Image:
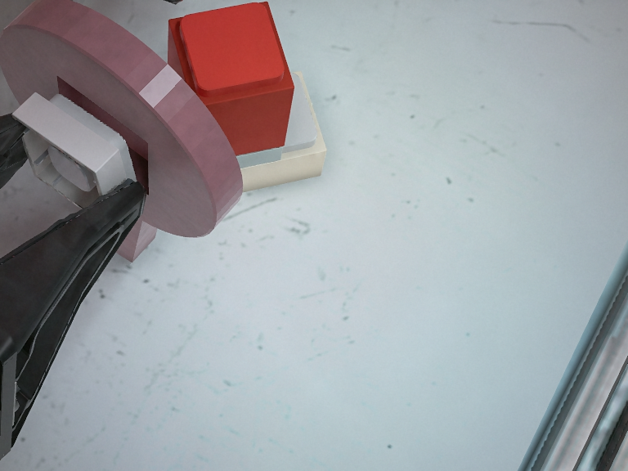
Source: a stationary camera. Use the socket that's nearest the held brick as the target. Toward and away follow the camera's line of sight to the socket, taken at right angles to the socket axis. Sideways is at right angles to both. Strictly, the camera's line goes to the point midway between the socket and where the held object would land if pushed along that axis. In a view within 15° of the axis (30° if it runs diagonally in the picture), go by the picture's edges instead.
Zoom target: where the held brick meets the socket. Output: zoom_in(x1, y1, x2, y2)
zoom_in(0, 50, 200, 250)
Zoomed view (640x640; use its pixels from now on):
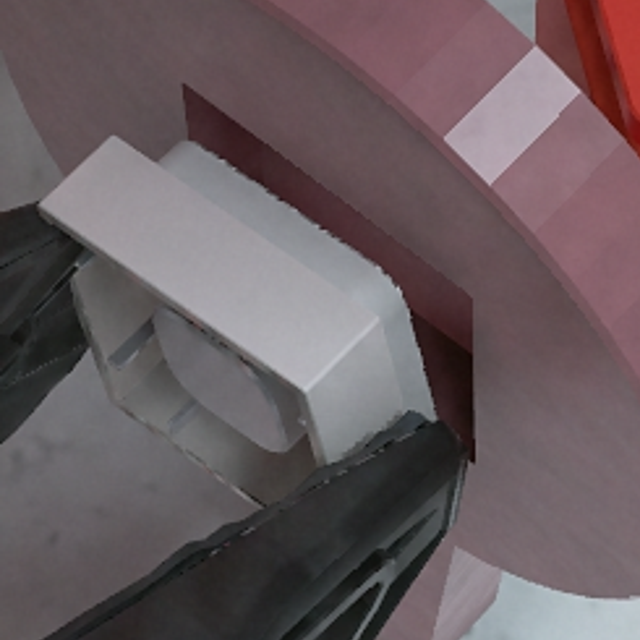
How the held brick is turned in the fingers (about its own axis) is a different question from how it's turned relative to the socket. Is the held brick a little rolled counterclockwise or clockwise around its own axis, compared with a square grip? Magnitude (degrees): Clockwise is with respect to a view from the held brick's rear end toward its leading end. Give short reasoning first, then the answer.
Across its leading end, its midline runs from [203, 213] to [426, 367]
Square in the fingers, that would run from [200, 200] to [428, 380]
So it's rolled about 10° counterclockwise
Answer: Counterclockwise, 10°
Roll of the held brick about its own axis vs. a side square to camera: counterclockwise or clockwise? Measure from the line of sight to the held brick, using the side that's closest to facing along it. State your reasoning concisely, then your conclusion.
Across its leading end, its midline runs from [203, 213] to [426, 367]
Square to the camera, that would run from [204, 179] to [422, 398]
So it's rolled about 31° counterclockwise
Answer: Counterclockwise
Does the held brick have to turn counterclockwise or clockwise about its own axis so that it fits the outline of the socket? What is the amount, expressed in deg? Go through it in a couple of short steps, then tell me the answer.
Across its leading end, its midline runs from [203, 213] to [426, 367]
Matched to the socket, that would run from [200, 200] to [428, 380]
So it's rolled about 9° counterclockwise
Answer: Clockwise, 9°
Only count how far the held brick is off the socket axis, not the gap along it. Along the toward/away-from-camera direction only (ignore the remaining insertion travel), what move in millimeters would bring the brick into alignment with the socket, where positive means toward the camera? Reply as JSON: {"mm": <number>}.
{"mm": -1.5}
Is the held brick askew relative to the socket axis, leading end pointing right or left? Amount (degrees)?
Right, 1°
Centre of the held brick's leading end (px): [313, 289]
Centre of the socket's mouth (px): [332, 278]
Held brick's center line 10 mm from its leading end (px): [236, 365]
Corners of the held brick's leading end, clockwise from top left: [174, 124], [403, 280], [448, 449], [230, 297]
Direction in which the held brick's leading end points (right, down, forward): [0.62, -0.69, 0.37]
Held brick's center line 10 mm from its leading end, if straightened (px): [238, 366]
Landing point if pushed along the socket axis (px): [332, 270]
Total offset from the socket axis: 1.6 mm
